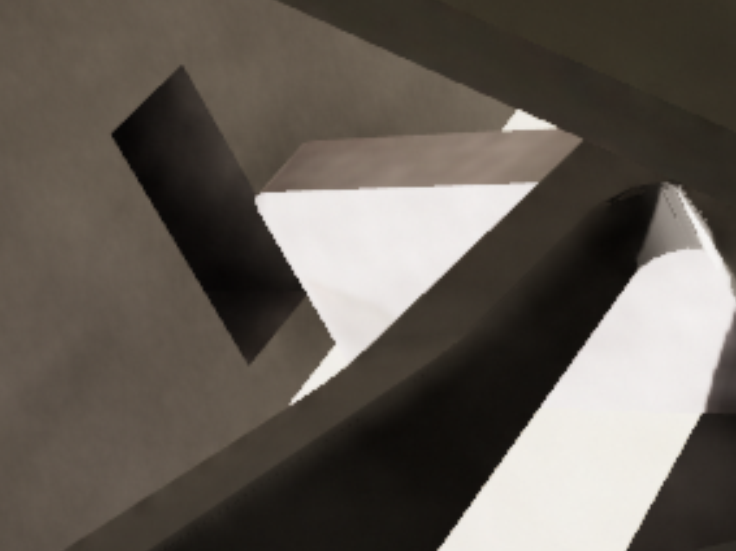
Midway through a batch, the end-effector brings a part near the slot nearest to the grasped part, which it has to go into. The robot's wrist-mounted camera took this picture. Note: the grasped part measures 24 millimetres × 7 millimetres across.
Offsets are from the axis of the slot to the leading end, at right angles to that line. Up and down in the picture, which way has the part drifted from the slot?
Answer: Down

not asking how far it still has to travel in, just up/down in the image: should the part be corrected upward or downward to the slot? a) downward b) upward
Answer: b

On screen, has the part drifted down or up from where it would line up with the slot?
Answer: Down

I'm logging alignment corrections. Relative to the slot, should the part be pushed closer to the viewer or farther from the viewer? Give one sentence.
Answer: It should be pushed farther from the viewer.
